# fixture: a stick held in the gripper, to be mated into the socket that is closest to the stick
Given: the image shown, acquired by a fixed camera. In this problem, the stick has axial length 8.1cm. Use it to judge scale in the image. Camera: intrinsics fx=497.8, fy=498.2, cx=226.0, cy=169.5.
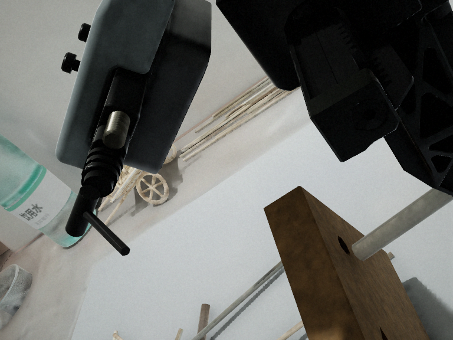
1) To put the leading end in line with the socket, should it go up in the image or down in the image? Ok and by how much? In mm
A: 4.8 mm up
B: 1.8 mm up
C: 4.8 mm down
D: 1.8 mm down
A
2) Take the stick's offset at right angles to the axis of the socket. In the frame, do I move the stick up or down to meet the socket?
up
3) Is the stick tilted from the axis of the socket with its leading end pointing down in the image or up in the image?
down
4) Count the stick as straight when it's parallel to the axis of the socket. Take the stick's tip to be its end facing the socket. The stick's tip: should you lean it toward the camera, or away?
toward
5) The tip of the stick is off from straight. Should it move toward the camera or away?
toward
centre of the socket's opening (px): x=343, y=245
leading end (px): x=357, y=253
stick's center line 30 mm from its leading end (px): x=423, y=206
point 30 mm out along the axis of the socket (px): x=415, y=205
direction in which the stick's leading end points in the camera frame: [-0.64, 0.61, 0.46]
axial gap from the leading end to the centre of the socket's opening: 2.8 mm
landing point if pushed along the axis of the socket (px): x=351, y=256
